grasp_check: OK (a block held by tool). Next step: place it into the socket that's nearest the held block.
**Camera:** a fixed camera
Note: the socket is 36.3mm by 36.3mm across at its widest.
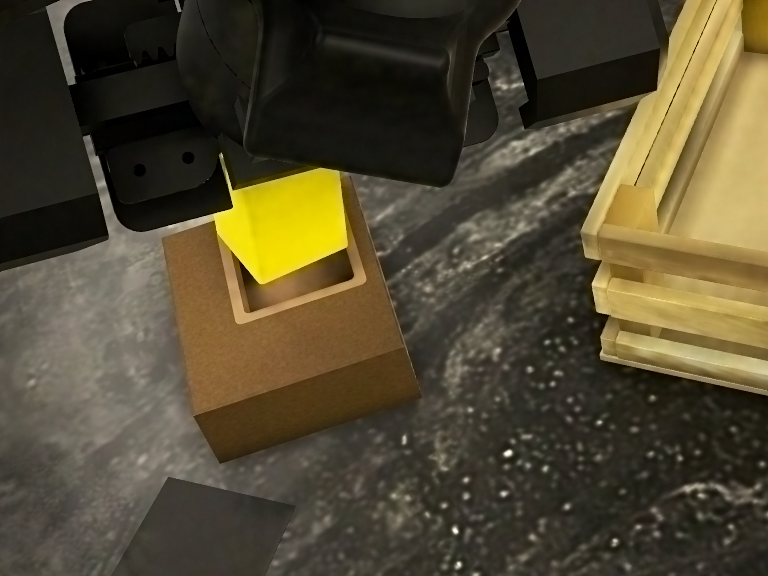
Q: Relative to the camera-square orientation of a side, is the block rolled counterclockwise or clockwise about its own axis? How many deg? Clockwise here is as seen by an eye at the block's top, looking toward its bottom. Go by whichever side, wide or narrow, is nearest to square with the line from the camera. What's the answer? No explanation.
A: 22.1° counterclockwise

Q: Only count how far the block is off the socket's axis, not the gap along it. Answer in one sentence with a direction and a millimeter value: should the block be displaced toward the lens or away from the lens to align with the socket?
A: It should be displaced 1.9 mm toward the lens.

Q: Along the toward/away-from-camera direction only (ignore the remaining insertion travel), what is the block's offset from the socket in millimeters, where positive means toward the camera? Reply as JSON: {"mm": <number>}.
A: {"mm": -1.9}

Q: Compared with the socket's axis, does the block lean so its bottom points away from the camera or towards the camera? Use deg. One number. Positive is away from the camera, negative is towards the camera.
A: -4.3

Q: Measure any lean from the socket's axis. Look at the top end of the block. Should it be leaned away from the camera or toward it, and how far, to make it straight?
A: Toward the camera, 4.3 degrees

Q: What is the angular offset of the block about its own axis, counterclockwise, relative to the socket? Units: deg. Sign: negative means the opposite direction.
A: 18.6

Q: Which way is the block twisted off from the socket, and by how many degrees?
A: Counterclockwise, 18.6°

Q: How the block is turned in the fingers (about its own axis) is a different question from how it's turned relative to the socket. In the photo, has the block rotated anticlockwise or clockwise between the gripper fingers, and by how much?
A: It has rotated 11.5° anticlockwise between the fingers.

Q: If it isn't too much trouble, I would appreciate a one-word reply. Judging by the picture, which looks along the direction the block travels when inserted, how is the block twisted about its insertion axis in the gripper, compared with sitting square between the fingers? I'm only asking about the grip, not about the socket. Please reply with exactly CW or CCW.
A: CCW

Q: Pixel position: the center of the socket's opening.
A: (289, 256)

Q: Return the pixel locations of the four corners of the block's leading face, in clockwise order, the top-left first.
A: (215, 231), (301, 195), (349, 246), (260, 286)

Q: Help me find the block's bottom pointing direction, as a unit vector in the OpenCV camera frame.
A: [0.07, 0.74, 0.67]

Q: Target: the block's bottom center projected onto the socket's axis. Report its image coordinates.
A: (284, 242)

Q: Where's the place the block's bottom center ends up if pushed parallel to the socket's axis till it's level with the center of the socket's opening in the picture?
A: (287, 252)
